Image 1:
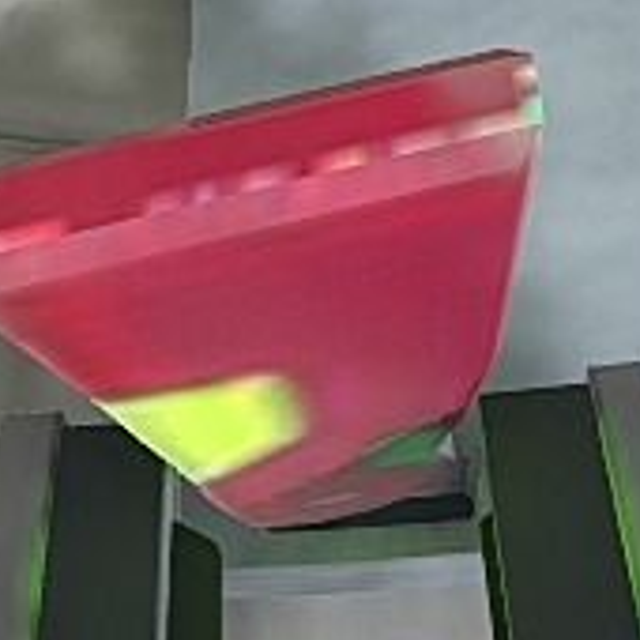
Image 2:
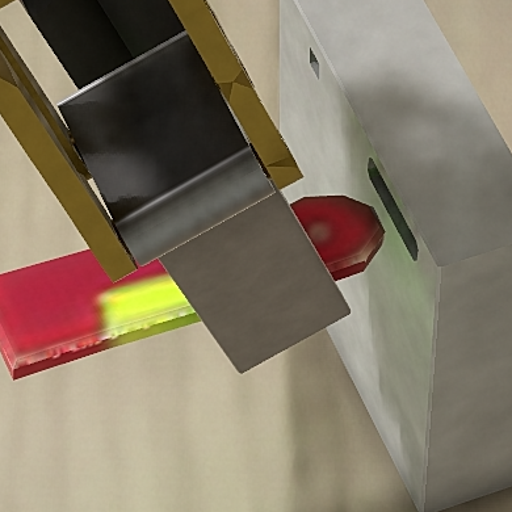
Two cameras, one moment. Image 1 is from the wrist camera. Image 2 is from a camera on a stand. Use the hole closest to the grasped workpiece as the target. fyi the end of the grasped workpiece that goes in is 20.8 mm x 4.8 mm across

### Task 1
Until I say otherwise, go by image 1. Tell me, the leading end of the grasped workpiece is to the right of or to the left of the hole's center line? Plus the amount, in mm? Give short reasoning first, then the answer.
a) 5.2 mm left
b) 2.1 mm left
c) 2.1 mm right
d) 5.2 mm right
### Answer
Leading end at (347, 492), hole at (371, 495)
Gap along the axis ≈ 3.4 mm
Pushed straight in, it lands at (350, 500)
Its miss has a component of 20.8 px left
Scale that way ≈ 10.03 px/mm
Offset = 20.8 / 10.03 = 2.1 mm
=> b

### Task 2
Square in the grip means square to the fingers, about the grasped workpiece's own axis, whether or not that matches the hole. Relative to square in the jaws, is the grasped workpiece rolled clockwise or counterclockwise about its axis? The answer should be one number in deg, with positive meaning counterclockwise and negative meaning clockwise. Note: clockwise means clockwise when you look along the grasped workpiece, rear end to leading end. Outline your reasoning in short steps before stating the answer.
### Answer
Across its leading end, its midline runs from (300, 504) to (395, 480)
Square in the fingers, that would run from (298, 496) to (397, 488)
So it's rolled about 10° counterclockwise
=> 10

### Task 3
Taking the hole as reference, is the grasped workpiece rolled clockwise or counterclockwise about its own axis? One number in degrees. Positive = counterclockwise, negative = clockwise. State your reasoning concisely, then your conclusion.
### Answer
Across its leading end, its midline runs from (300, 504) to (395, 480)
Matched to the hole, that would run from (298, 495) to (397, 489)
So it's rolled about 11° counterclockwise
=> 11

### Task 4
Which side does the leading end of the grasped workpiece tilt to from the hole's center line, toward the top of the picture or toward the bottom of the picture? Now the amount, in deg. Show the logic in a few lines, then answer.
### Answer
Leading end at (347, 492)
50 mm back along its center line: (284, 339)
If it were straight, that would be at (285, 290)
The difference has a component of 48.4 px toward the bottom of the picture
At about 17.24 px/mm, that's 48.4 / 17.24 = 2.8 mm
Its rear end leans asin(2.8 / 50) = 3° that way, so its leading end points toward the top of the picture
=> up, 3°

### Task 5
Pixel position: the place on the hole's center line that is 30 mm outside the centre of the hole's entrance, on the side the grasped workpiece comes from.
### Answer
(351, 408)

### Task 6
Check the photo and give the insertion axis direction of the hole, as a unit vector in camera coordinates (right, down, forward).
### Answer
[-0.02, 0.44, 0.90]

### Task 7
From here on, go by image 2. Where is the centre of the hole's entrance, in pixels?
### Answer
(392, 209)

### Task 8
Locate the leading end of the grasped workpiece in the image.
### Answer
(379, 222)

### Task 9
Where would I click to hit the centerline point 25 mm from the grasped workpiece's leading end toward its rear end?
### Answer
(246, 259)

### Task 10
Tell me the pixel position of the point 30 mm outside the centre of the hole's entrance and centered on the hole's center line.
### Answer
(233, 259)

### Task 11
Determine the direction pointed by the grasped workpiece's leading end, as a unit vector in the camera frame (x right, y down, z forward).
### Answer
[0.93, -0.26, 0.24]

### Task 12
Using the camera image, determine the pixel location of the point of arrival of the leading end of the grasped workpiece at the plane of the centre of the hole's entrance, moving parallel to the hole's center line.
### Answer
(397, 216)

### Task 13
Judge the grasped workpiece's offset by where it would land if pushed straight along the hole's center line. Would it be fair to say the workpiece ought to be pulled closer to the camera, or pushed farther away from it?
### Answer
pushed

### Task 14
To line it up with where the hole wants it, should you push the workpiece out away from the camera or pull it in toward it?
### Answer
Push out
